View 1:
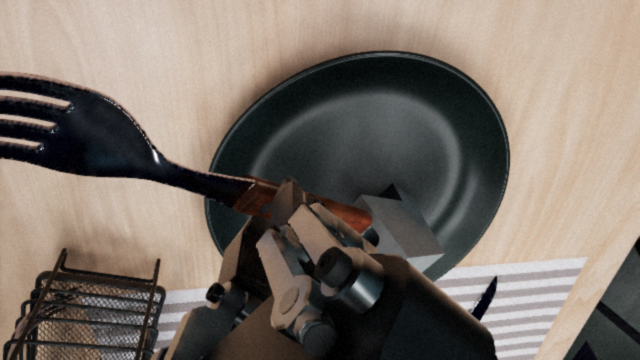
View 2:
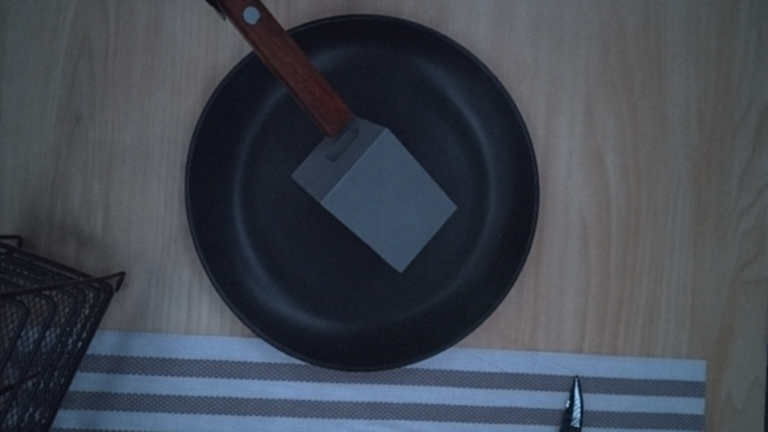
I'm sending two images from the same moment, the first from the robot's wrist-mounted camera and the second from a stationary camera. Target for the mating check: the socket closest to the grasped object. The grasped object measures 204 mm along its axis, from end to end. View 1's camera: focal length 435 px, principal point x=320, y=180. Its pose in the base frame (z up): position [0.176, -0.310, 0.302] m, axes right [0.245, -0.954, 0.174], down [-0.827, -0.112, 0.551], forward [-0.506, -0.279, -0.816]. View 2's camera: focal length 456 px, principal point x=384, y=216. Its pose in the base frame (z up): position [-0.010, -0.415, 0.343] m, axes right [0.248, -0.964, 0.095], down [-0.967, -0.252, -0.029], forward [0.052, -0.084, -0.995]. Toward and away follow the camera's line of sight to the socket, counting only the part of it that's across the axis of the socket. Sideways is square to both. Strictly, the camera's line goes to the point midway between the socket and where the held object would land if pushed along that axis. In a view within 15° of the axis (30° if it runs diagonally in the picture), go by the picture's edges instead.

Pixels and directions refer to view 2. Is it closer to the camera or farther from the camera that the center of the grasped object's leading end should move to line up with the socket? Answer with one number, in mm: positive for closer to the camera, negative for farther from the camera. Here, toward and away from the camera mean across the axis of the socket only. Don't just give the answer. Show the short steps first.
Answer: View 2: leading end at x=340, y=126, socket at x=342, y=144
View 1: leading end at x=360, y=224, socket at x=363, y=242
Let g be the gap along the axis, d the offset away from view 2's camera, and s the offset to the right in view 2
s ≈ 5.3 mm
In view 2 it looks 6.8 mm out along the axis: 0.91 g + 0.42 d - 0.01 s = 6.8
In view 1 it looks -10.1 mm across the axis (down is positive): -0.88 d - 0.48 s = -10.1
Solving: g = 3.6 mm, d = 8.6 mm
Final answer: 8.6
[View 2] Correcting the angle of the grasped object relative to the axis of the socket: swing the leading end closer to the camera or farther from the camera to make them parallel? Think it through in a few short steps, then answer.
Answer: Leading end at x=340, y=126
50 mm back along its center line: x=268, y=39
If it were straight, that would be at x=263, y=46
The difference has a component of 1.6 px farther from the camera
At about 0.46 px/mm, that's 1.6 / 0.46 = 3.5 mm
Its rear end leans asin(3.5 / 50) = 4° that way, so its leading end points closer to the camera
Final answer: farther
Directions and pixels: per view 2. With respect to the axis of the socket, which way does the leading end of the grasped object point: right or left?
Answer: left
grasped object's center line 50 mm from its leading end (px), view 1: x=312, y=211
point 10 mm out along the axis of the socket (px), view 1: x=354, y=242
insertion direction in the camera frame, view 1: [0.55, 0.10, 0.83]
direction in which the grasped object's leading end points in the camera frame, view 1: [0.52, 0.20, 0.83]
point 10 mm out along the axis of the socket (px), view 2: x=328, y=130
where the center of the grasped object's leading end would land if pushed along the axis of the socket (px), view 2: x=345, y=131
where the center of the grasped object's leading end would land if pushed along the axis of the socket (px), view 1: x=363, y=224
